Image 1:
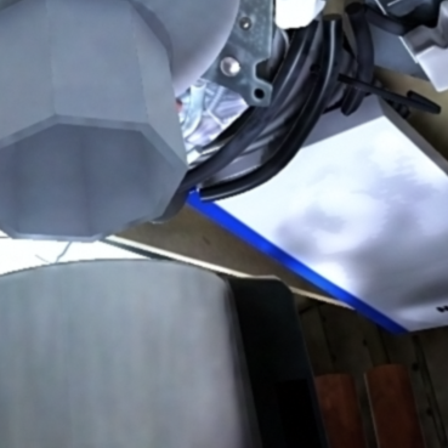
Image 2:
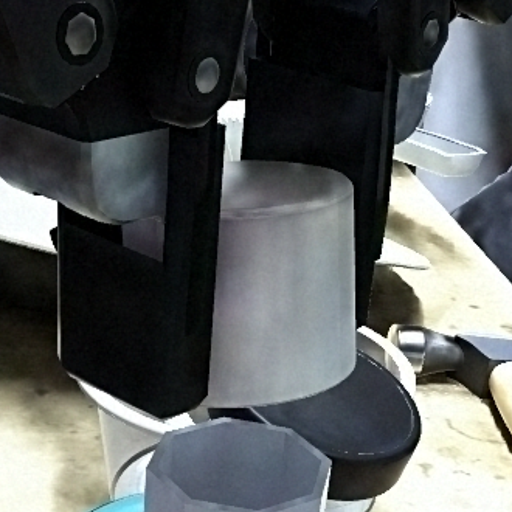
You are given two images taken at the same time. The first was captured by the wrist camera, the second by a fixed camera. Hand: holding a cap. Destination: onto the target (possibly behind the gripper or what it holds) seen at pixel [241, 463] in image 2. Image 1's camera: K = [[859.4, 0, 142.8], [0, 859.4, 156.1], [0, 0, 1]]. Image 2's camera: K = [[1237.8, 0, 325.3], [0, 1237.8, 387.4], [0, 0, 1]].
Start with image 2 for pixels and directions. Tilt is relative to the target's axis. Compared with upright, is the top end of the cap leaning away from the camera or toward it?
away

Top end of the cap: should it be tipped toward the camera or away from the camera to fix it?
toward

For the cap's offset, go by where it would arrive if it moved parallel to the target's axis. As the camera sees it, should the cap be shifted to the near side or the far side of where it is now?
the near side

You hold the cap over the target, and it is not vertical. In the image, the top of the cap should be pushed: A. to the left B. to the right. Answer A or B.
B

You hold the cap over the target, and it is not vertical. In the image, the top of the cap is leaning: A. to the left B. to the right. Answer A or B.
A

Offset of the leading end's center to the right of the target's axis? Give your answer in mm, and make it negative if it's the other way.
-1
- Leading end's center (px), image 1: (82, 308)
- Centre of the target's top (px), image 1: (74, 186)
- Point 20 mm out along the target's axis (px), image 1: (89, 343)
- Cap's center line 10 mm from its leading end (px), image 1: (90, 400)
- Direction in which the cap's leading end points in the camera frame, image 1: [-0.11, -0.89, 0.44]
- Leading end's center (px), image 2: (239, 365)
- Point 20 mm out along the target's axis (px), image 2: (253, 337)
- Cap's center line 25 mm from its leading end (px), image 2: (230, 187)
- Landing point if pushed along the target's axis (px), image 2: (231, 456)
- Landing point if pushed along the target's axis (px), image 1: (72, 196)

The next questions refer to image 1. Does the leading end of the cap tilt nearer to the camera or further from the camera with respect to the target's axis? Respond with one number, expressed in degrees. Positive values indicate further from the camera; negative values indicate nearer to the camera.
-10

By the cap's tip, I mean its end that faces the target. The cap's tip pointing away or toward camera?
toward
